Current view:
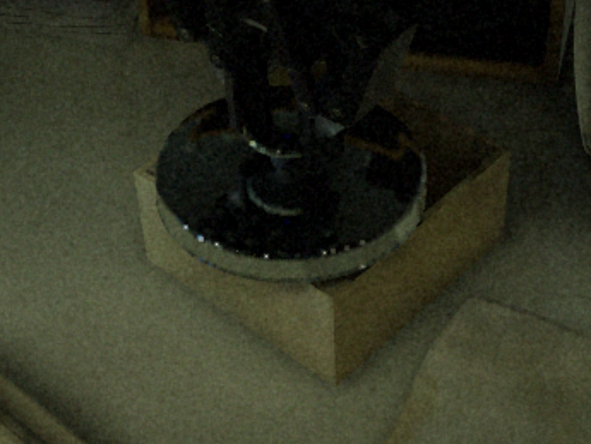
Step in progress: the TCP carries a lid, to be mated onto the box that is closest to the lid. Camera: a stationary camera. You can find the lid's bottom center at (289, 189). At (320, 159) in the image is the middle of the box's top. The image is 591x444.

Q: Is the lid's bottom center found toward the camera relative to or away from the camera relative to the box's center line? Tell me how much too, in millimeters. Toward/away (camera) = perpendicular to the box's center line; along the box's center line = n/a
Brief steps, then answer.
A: Bottom at (289, 189), box at (320, 159)
Gap along the axis ≈ 4.1 mm
Pushed straight on, it lands at (289, 195)
Its miss has a component of 35.0 px toward the camera
Scale that way ≈ 1.4 px/mm
Offset = 35.0 / 1.4 = 25.0 mm
Answer: 25.0 mm toward
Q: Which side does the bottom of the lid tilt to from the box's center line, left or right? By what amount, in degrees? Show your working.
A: Bottom at (289, 189)
30 mm back along its center line: (288, 140)
If it were straight, that would be at (287, 142)
The difference has a component of 1.8 px right
At about 2.16 px/mm, that's 1.8 / 2.16 = 0.8 mm
Its top leans asin(0.8 / 30) = 2° that way, so its bottom points left
Answer: 2 degrees left
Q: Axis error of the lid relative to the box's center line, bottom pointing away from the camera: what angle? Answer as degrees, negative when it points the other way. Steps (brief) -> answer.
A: If it were straight, the lid would be seen about 46° from end-on
It's seen about 49° from end-on
Its top leans 49 - 46 = 3° away from the camera, so its bottom points toward the camera
Answer: -3
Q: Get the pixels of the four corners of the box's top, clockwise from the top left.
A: (132, 171), (307, 44), (511, 147), (335, 300)
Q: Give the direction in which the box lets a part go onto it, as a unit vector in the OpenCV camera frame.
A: [0.10, 0.74, 0.67]
